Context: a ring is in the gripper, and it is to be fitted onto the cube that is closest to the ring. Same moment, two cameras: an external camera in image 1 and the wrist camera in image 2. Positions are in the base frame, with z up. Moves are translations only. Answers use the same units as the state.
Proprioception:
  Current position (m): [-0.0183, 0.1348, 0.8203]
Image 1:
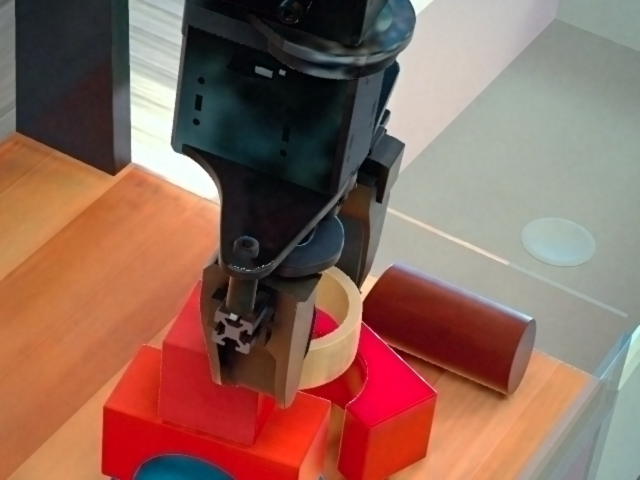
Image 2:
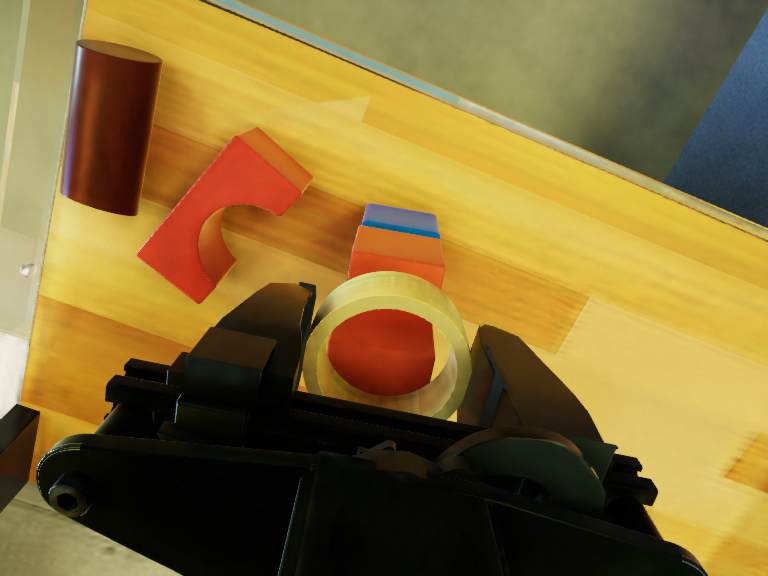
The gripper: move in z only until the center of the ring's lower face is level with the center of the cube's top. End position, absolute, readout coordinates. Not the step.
[-0.0183, 0.1348, 0.8196]
